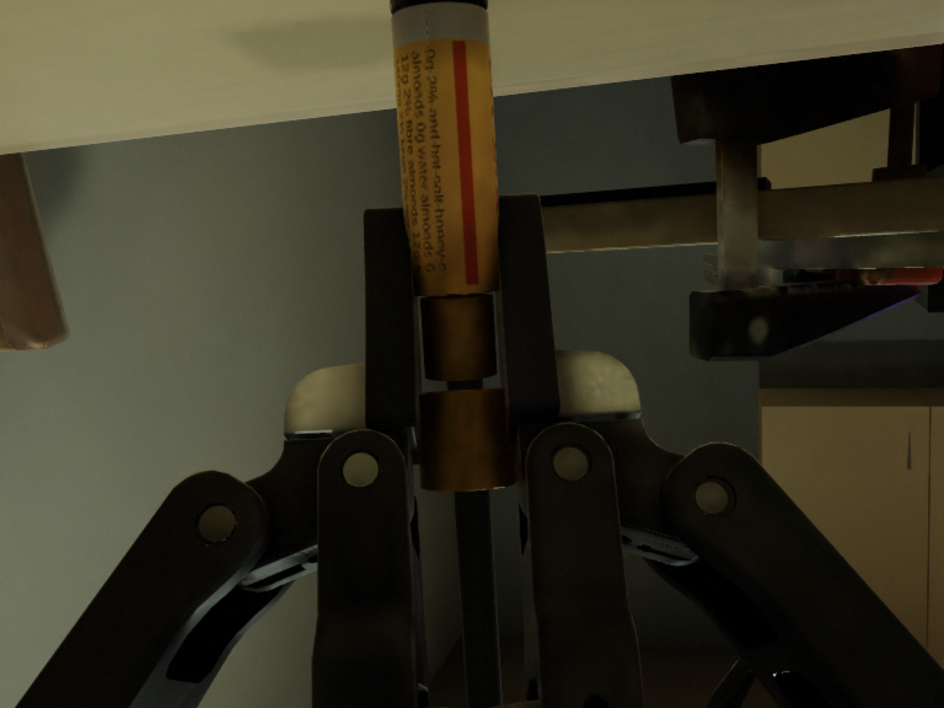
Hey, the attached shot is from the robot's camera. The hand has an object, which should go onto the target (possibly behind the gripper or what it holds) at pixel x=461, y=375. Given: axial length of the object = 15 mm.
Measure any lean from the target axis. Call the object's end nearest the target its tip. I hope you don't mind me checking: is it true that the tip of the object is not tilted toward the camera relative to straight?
Yes

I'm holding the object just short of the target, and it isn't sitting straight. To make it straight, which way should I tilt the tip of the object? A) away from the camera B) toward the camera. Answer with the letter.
B

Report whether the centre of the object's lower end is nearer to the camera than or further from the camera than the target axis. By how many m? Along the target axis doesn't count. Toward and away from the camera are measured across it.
0.000 m

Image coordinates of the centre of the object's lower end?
[462, 390]

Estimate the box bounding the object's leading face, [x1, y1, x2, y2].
[415, 387, 510, 393]

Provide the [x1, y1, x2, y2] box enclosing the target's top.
[425, 369, 496, 381]

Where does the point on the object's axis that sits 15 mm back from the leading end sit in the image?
[468, 484]

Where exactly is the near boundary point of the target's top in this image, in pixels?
[461, 380]

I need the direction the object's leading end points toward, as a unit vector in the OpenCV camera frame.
[-0.06, -1.00, 0.06]

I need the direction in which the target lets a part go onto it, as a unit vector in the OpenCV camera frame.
[-0.06, -0.99, -0.13]

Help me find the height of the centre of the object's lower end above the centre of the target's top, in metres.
0.003 m

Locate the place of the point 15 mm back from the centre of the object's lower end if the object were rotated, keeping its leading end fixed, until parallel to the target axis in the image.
[468, 481]

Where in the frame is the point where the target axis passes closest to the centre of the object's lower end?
[462, 390]

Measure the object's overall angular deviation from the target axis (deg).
11 degrees
